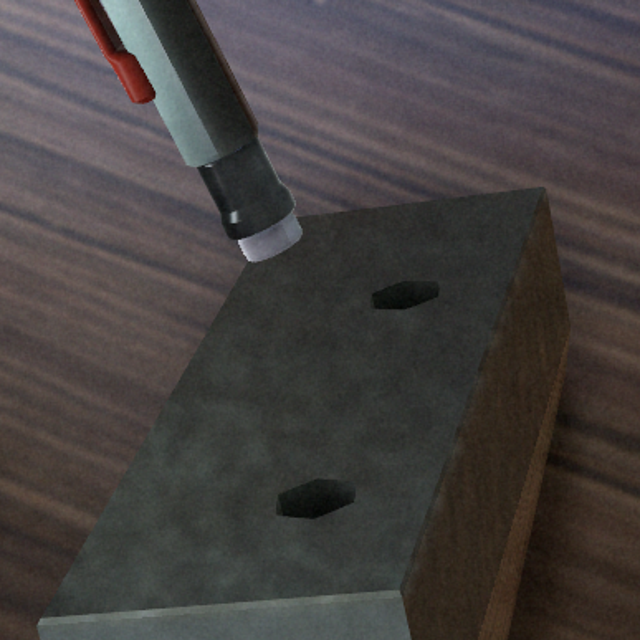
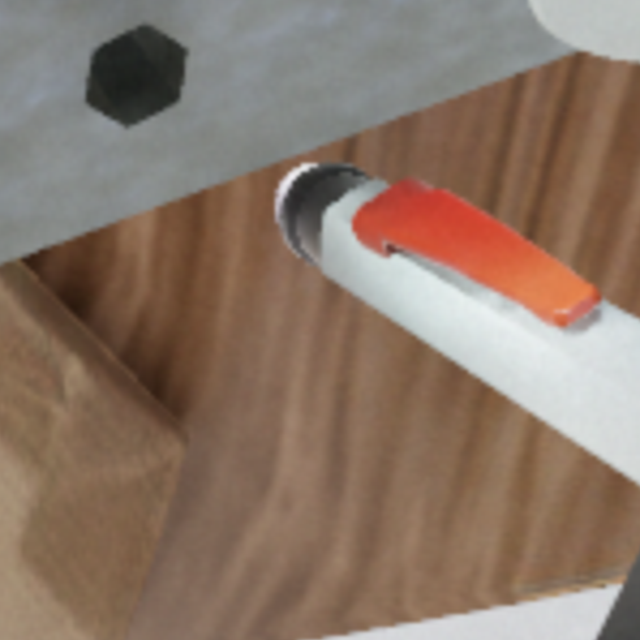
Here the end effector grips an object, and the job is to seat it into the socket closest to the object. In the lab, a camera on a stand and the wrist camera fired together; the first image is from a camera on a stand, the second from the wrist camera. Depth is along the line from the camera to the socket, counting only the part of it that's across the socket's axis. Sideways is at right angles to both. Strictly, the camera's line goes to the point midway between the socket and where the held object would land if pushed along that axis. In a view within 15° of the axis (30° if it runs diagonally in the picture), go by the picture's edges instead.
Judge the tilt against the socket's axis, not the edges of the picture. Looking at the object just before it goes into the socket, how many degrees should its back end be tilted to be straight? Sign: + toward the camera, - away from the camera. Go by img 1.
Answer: +8°
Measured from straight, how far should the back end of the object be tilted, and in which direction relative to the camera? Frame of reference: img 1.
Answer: 8°, toward the camera
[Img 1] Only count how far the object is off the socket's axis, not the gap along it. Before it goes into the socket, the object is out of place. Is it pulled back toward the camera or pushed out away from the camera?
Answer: Pushed out
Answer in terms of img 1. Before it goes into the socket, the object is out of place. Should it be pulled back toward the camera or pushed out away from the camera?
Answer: Pulled back
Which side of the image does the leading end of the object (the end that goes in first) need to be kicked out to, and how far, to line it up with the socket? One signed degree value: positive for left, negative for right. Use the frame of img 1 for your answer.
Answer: 14°
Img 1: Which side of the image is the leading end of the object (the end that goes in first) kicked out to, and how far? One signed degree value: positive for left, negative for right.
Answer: -14°
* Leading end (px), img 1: (276, 249)
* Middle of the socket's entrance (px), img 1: (315, 498)
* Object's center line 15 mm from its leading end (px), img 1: (210, 119)
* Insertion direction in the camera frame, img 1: [0.21, 0.88, 0.43]
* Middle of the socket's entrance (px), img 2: (136, 76)
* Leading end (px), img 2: (312, 203)
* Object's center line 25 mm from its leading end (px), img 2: (444, 283)
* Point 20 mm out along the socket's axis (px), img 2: (216, 188)
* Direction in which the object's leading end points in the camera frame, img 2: [-0.40, -0.07, 0.91]
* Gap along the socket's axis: 26 mm
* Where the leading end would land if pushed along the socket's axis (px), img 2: (199, 55)
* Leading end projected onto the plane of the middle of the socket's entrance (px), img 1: (327, 474)
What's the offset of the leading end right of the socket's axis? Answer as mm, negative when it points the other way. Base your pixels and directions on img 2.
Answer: 5
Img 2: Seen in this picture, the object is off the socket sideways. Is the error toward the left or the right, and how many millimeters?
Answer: Toward the right, 5 mm
